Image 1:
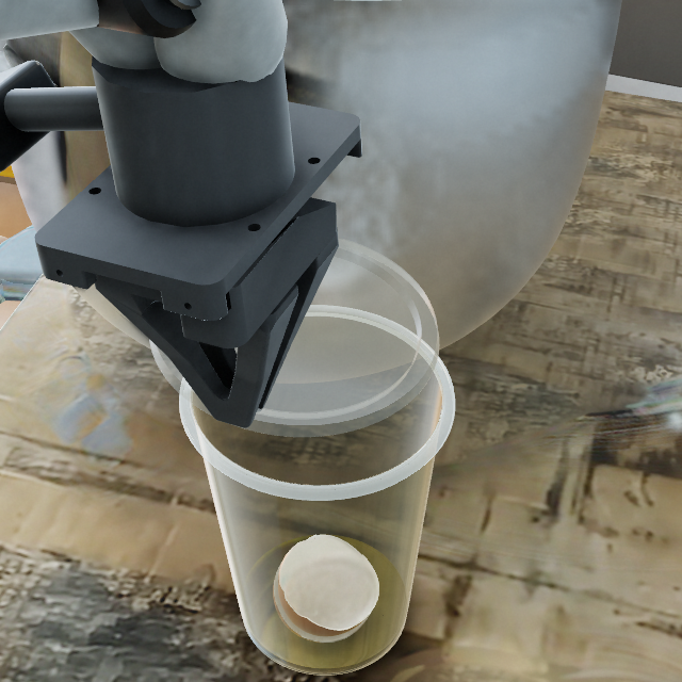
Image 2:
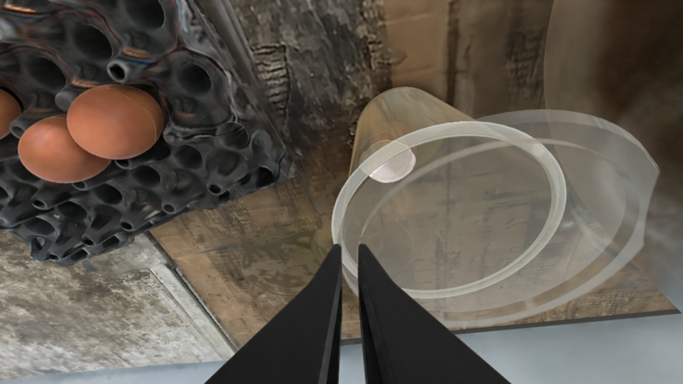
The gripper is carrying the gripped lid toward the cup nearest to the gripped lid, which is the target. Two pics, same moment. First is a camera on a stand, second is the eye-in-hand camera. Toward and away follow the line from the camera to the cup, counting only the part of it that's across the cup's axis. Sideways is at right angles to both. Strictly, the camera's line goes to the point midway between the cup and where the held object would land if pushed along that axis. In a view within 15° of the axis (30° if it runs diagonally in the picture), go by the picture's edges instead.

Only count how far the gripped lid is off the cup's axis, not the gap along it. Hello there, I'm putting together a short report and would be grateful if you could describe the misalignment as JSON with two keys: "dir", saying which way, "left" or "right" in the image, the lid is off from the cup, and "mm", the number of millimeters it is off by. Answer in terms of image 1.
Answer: {"dir": "left", "mm": 9}

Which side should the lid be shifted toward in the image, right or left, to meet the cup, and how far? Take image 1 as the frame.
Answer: Right, 9 mm

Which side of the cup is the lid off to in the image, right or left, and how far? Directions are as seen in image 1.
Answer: Left, 9 mm

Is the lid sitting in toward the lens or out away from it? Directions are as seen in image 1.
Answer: out

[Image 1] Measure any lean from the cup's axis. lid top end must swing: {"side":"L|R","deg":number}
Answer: {"side":"L","deg":3}

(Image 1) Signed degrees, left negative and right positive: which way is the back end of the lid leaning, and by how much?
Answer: +3°

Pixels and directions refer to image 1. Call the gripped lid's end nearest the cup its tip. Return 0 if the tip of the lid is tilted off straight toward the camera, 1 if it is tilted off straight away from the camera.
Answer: 1

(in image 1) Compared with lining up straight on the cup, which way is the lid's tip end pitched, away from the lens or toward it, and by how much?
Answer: Away from the lens, 2°
